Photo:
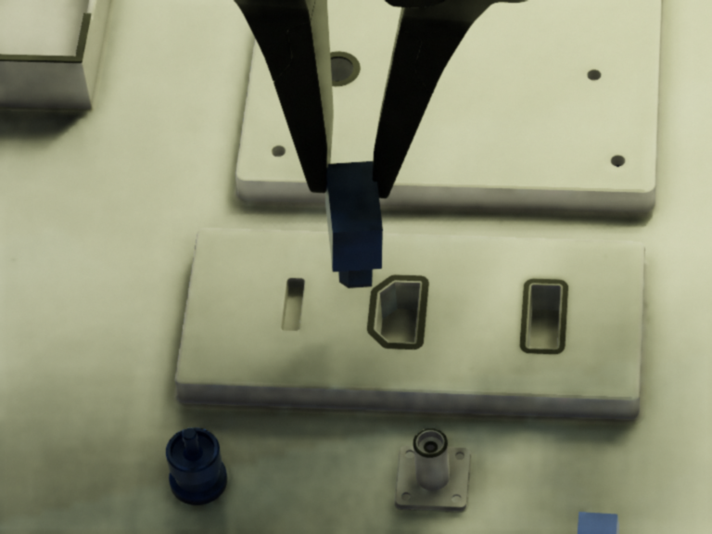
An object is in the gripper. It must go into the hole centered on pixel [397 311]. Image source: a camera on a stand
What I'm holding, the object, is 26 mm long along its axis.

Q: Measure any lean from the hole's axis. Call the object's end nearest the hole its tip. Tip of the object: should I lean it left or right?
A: Right.
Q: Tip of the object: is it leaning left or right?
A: Left.
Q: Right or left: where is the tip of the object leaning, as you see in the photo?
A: left
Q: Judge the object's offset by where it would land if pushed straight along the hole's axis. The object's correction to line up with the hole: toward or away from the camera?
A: Toward
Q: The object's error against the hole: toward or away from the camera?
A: Away
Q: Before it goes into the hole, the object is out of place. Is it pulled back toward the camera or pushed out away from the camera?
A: Pushed out
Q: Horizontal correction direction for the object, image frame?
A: right
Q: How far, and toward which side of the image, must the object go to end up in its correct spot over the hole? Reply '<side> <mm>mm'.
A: right 9.8mm
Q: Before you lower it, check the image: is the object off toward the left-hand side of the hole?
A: Yes
